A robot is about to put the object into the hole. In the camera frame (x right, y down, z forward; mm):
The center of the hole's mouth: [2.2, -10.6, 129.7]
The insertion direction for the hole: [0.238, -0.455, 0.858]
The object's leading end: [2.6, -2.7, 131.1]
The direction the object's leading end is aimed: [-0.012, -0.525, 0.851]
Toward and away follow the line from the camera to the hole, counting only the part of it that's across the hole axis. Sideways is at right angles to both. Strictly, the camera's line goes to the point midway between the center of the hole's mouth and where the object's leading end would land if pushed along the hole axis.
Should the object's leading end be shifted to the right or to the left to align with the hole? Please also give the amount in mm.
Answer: 4.1 mm left
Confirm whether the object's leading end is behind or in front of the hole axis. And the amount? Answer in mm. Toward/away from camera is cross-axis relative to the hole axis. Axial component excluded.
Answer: 6.5 mm behind
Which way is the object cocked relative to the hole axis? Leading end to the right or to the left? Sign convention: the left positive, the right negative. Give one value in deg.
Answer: 15
